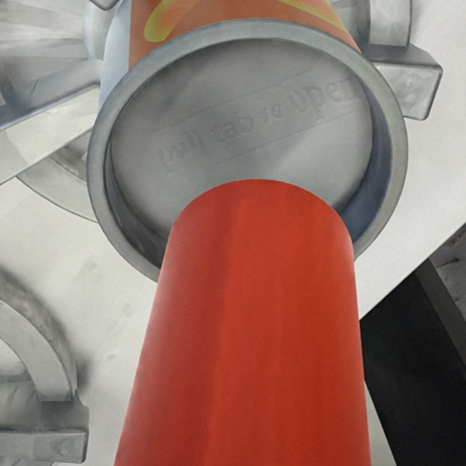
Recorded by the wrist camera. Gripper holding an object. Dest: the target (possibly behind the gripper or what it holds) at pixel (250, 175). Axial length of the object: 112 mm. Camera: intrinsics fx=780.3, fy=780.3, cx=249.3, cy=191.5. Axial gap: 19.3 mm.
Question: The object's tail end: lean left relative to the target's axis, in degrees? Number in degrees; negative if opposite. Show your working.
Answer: Leading end at [260, 251]
30 mm back along its center line: [250, 372]
If it were straight, that would be at [288, 365]
The difference has a component of 38.8 px left
At about 6.48 px/mm, that's 38.8 / 6.48 = 6.0 mm
Its tail end leans asin(6.0 / 30) = 12° that way, so its leading end points right
Answer: 12
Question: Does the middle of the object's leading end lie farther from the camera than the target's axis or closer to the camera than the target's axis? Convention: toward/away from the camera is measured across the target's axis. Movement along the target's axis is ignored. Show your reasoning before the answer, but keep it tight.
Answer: Leading end at [260, 251], target at [250, 175]
Gap along the axis ≈ 19.3 mm
Pushed straight in, it lands at [246, 196]
Its miss has a component of 18.8 px farther from the camera
Scale that way ≈ 4.11 px/mm
Offset = 18.8 / 4.11 = 4.6 mm
Answer: Farther
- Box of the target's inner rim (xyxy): [106, 39, 390, 288]
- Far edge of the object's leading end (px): [277, 317]
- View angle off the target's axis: 32°
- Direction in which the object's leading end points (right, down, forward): [0.06, -0.57, 0.82]
